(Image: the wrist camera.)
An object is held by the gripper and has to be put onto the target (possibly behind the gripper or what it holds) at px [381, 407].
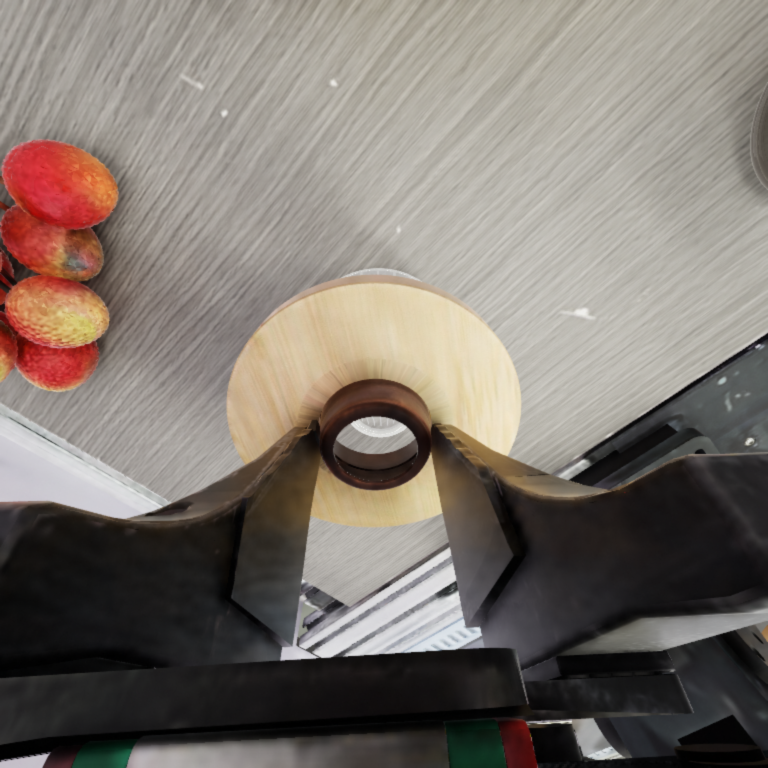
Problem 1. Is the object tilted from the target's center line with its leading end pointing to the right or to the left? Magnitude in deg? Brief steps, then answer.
Leading end at [375, 412]
20 mm back along its center line: [375, 440]
If it were straight, that would be at [375, 438]
The difference has a component of 0.0 px to the left
At about 2.52 px/mm, that's 0.0 / 2.52 = 0.0 mm
Its tail end leans asin(0.0 / 20) = 0° that way
Answer: 0 deg
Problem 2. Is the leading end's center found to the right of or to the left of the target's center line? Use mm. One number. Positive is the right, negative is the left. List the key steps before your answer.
Leading end at [375, 412], target at [381, 407]
Gap along the axis ≈ 3.9 mm
Pushed straight on, it lands at [375, 407]
Its miss has a component of 5.9 px to the left
Scale that way ≈ 2.2 px/mm
Offset = 5.9 / 2.2 = 2.7 mm
Answer: -2.7
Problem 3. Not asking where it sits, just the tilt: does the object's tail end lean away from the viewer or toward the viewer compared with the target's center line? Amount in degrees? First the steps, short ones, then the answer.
If it were straight, the object would be seen about 31° from end-on
It's seen about 33° from end-on
Its tail end leans 33 - 31 = 2° away from the viewer, so its leading end points toward the viewer
Answer: Away, 2 deg
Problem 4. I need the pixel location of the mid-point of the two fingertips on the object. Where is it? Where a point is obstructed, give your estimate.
[374, 418]
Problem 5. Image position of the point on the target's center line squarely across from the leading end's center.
[381, 412]
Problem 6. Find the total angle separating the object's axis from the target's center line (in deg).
2 deg
